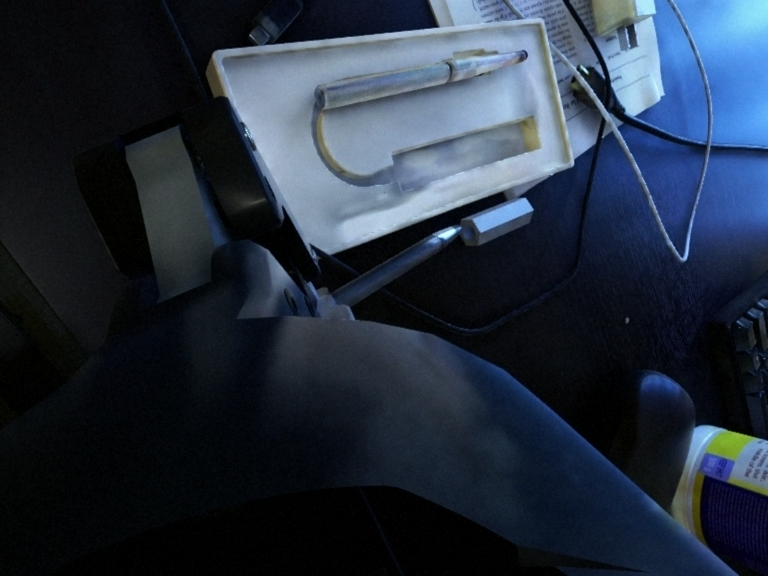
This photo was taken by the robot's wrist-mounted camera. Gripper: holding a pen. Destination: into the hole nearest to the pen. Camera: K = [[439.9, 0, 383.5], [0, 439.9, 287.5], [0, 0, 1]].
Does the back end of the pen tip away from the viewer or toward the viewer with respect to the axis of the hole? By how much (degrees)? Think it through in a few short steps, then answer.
If it were straight, the pen would be seen about 50° from end-on
It's seen about 41° from end-on
Its back end leans 50 - 41 = 9° toward the viewer, so its leading end points away from the viewer
Final answer: Toward, 9°
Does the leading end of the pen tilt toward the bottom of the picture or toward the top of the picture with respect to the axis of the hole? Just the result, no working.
Up
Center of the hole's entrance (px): (469, 232)
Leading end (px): (458, 228)
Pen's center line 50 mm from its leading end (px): (398, 265)
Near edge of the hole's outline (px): (474, 230)
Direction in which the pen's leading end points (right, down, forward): [0.68, -0.43, 0.60]
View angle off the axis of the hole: 49°
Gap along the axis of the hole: 4.6 mm
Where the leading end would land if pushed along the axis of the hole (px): (464, 225)
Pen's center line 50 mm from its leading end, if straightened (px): (384, 258)
